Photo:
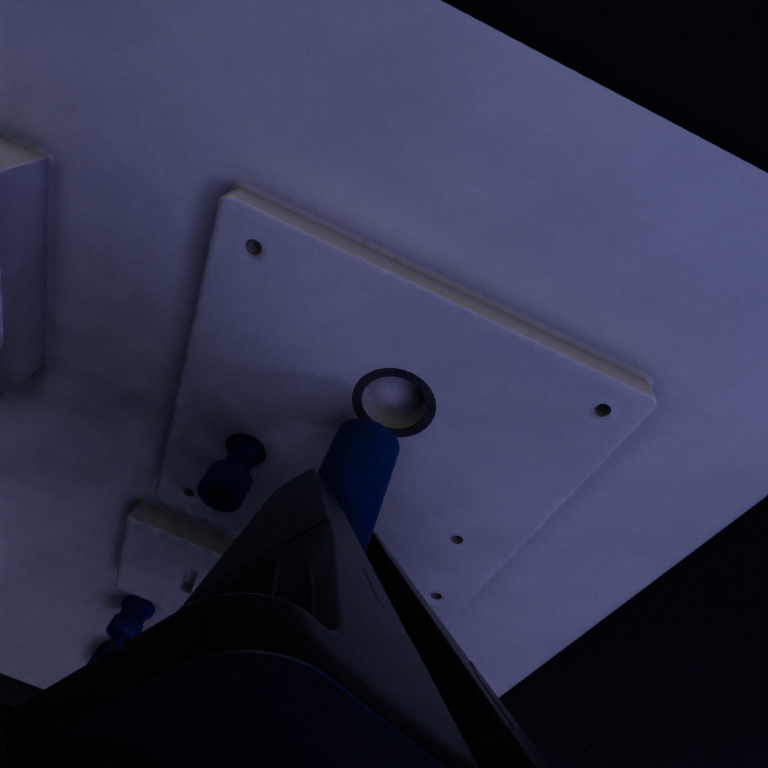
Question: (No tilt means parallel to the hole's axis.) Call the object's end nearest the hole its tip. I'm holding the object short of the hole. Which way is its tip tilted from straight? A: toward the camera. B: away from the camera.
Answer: A
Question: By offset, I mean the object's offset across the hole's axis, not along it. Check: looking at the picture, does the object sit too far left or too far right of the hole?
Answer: Too far left
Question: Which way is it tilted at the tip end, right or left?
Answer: right
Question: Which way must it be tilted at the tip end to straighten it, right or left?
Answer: left
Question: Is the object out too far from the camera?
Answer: Yes
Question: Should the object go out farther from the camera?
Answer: No
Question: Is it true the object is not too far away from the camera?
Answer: No
